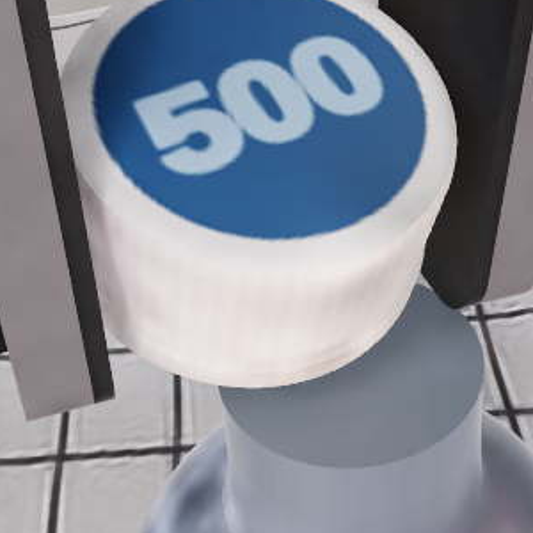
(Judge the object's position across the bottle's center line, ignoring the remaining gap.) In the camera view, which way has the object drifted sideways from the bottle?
To the left
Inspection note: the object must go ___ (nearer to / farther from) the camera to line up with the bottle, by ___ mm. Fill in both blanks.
Nearer to, 5.6 mm
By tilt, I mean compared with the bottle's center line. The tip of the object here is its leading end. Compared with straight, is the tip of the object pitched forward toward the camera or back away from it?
The tip is pitched back away from the camera.
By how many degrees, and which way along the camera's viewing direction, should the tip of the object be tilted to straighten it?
17.1° toward the camera
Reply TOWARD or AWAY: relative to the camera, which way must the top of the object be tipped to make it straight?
AWAY
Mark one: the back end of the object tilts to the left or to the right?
right
